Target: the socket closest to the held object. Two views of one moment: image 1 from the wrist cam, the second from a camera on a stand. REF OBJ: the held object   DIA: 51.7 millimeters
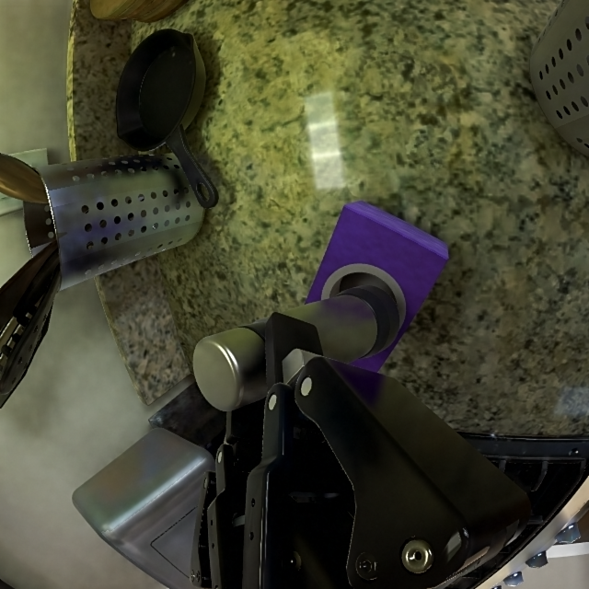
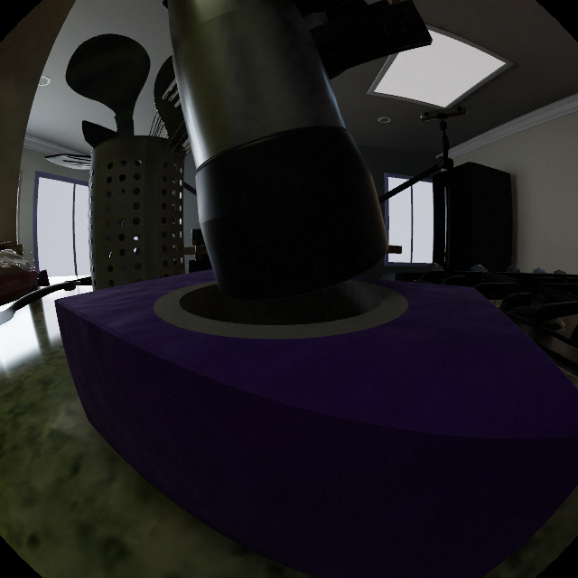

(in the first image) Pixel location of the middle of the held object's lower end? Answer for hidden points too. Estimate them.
(368, 319)

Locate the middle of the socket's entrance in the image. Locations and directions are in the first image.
(362, 306)

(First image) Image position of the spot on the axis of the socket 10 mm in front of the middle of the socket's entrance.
(358, 311)

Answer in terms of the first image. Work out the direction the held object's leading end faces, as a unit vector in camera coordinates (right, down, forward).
[0.62, -0.09, 0.78]

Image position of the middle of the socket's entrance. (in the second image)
(280, 293)

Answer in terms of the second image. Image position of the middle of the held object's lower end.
(302, 262)

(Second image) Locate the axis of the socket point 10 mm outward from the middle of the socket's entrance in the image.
(280, 257)

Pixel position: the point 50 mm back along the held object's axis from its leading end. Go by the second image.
(257, 102)

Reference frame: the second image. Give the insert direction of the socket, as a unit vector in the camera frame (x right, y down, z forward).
[0.01, 0.98, 0.19]

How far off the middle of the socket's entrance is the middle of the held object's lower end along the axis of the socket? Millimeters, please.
7.8 mm

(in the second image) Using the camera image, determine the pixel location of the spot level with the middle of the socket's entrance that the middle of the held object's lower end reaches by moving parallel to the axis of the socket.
(302, 288)

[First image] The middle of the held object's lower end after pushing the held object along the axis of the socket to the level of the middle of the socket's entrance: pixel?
(370, 314)

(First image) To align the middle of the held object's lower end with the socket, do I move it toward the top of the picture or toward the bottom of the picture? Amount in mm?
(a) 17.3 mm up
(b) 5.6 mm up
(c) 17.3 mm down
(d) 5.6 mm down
b

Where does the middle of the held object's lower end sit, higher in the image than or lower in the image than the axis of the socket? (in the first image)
lower

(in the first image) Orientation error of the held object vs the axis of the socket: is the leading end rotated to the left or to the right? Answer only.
right

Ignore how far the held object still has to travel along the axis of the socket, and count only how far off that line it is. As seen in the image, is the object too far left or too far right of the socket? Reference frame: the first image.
Too far right

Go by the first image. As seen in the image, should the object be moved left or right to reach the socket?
Left

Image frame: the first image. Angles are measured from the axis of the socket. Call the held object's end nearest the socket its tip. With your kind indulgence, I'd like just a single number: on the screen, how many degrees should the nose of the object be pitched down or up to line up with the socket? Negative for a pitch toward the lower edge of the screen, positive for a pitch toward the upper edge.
+13°

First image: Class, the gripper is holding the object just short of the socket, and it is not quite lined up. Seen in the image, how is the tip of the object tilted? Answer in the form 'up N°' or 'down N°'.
down 13°

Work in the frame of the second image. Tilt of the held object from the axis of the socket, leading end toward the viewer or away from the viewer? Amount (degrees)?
away, 11°

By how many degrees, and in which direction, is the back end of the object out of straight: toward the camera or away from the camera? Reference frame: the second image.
11°, toward the camera
